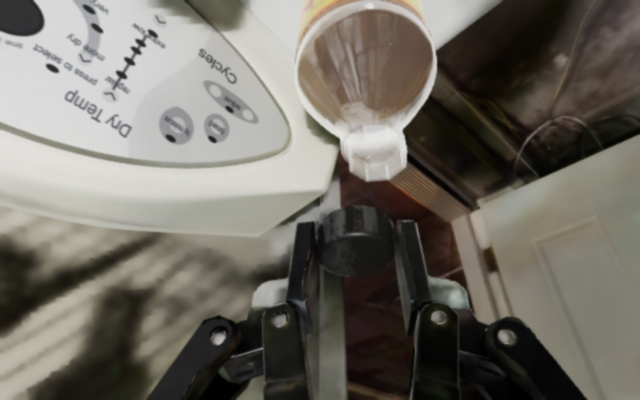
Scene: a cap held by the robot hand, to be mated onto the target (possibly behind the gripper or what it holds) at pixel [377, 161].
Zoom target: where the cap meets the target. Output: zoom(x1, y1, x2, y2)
zoom(280, 100, 460, 280)
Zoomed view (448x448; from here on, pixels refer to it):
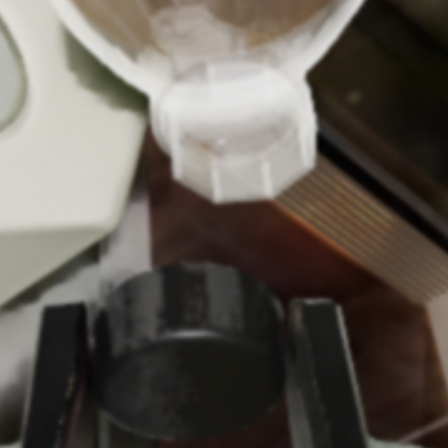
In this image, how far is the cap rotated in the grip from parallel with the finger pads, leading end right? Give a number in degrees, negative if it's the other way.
-1
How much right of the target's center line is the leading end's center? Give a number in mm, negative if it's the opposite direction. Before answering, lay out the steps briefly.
Leading end at [187, 322], target at [243, 153]
Gap along the axis ≈ 23.4 mm
Pushed straight on, it lands at [179, 213]
Its miss has a component of 68.8 px left
Scale that way ≈ 6.0 px/mm
Offset = 68.8 / 6.0 = 11.5 mm
Answer: -11.5
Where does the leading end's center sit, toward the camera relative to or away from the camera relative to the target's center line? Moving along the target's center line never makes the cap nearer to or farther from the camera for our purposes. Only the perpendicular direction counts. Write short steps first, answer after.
Leading end at [187, 322], target at [243, 153]
Gap along the axis ≈ 23.4 mm
Pushed straight on, it lands at [179, 213]
Its miss has a component of 53.6 px away from the camera
Scale that way ≈ 4.15 px/mm
Offset = 53.6 / 4.15 = 12.9 mm
Answer: away
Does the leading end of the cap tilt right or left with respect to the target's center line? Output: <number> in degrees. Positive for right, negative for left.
1
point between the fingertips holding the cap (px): [189, 333]
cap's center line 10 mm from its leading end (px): [189, 375]
